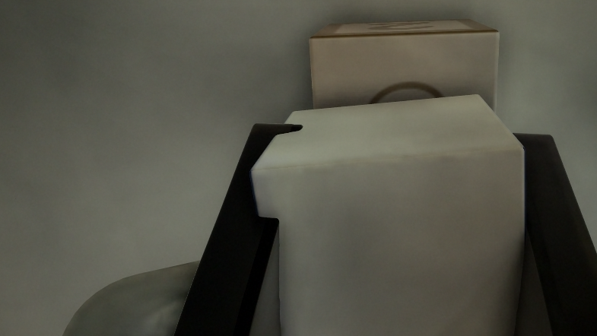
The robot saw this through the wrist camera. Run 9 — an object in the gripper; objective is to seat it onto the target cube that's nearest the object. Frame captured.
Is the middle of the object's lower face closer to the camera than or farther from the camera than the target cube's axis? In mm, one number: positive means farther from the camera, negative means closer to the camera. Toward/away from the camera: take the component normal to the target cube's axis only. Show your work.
Leading end at (392, 190), target cube at (404, 126)
Gap along the axis ≈ 2.9 mm
Pushed straight on, it lands at (392, 184)
Its miss has a component of 56.7 px farther from the camera
Scale that way ≈ 5.66 px/mm
Offset = 56.7 / 5.66 = 10.0 mm
Answer: 10.0

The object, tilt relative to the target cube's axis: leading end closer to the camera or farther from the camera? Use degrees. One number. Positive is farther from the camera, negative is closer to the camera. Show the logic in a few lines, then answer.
Leading end at (392, 190)
30 mm back along its center line: (395, 281)
If it were straight, that would be at (395, 281)
The difference has a component of 0.5 px closer to the camera
At about 7.59 px/mm, that's 0.5 / 7.59 = 0.1 mm
Its tail end leans asin(0.1 / 30) = 0° that way
Answer: 0

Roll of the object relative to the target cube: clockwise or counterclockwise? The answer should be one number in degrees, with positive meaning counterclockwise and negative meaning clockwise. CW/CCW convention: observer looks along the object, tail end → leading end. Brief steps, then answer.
Across its leading end, its midline runs from (303, 197) to (483, 183)
Matched to the target cube, that would run from (302, 192) to (483, 188)
So it's rolled about 4° counterclockwise
Answer: 4

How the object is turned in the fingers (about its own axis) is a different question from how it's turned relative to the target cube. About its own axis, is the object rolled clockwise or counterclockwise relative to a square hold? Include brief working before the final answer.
Across its leading end, its midline runs from (303, 197) to (483, 183)
Square in the fingers, that would run from (302, 187) to (482, 193)
So it's rolled about 7° counterclockwise
Answer: counterclockwise
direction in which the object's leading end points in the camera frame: [0.04, -0.33, 0.94]
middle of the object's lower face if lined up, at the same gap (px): (405, 131)
